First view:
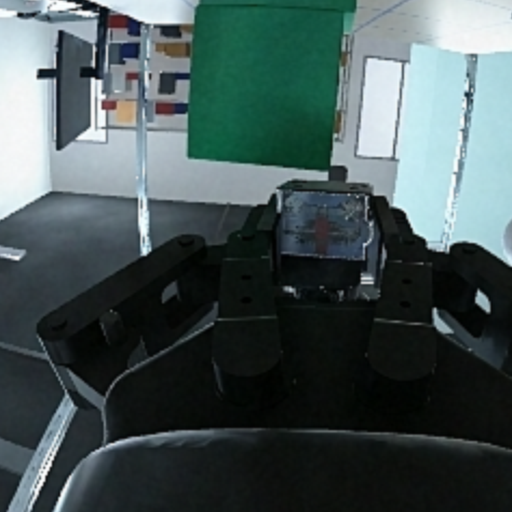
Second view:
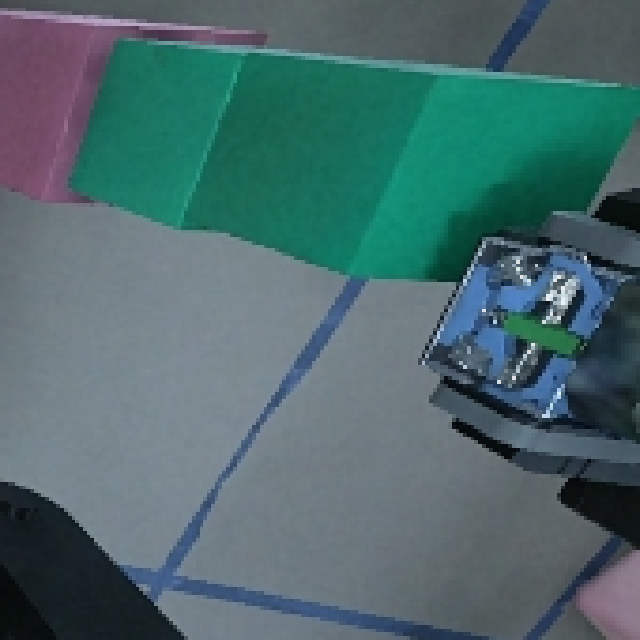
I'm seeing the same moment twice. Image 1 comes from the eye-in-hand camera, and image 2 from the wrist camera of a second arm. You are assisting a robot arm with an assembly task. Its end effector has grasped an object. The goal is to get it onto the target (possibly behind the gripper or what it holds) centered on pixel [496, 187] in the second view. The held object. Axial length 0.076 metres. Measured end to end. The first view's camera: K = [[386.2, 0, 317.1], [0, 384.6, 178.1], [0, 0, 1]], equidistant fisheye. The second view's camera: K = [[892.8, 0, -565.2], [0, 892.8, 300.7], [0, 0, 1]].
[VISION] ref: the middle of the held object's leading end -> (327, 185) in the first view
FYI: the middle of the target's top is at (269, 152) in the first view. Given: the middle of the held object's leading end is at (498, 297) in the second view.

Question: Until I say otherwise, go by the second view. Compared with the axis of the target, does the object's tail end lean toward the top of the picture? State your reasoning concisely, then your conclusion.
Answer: Leading end at (498, 297)
20 mm back along its center line: (613, 337)
If it were straight, that would be at (606, 332)
The difference has a component of 3.7 px toward the bottom of the picture
At about 5.52 px/mm, that's 3.7 / 5.52 = 0.7 mm
Its tail end leans asin(0.7 / 20) = 2° that way, so its leading end points toward the top of the picture
Answer: no
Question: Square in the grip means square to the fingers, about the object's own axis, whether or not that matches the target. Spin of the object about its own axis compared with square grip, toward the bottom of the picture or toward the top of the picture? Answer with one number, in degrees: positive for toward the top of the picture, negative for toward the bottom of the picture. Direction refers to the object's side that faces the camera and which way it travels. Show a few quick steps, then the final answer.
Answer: Across its leading end, its midline runs from (462, 364) to (536, 224)
Square in the fingers, that would run from (455, 364) to (544, 224)
So it's rolled about 7° toward the bottom of the picture
Answer: -7
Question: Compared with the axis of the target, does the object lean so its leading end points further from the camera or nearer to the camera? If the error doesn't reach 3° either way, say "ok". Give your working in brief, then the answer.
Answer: Leading end at (498, 297)
20 mm back along its center line: (613, 337)
If it were straight, that would be at (606, 332)
The difference has a component of 10.6 px further from the camera
At about 4.23 px/mm, that's 10.6 / 4.23 = 2.5 mm
Its tail end leans asin(2.5 / 20) = 7° that way, so its leading end points nearer to the camera
Answer: nearer
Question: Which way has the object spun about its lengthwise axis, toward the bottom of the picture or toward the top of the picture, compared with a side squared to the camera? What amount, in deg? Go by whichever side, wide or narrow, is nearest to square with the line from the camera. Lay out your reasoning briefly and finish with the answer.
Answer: Across its leading end, its midline runs from (462, 364) to (536, 224)
Square to the camera, that would run from (442, 362) to (557, 226)
So it's rolled about 20° toward the bottom of the picture
Answer: down, 20°
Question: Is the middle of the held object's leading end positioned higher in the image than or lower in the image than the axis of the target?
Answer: lower
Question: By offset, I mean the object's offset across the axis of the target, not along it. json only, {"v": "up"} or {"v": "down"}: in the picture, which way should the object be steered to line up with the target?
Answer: {"v": "up"}
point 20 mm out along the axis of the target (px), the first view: (266, 202)
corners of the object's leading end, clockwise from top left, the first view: (273, 187), (289, 178), (373, 183), (373, 193)
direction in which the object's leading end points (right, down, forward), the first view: [0.04, -0.99, -0.12]
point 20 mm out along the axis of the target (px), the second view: (604, 210)
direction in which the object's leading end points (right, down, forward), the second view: [-0.12, -0.42, 0.90]
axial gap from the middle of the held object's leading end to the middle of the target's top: 10.6 mm
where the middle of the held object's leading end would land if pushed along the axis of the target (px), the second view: (448, 280)
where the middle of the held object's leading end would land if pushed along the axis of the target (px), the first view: (329, 157)
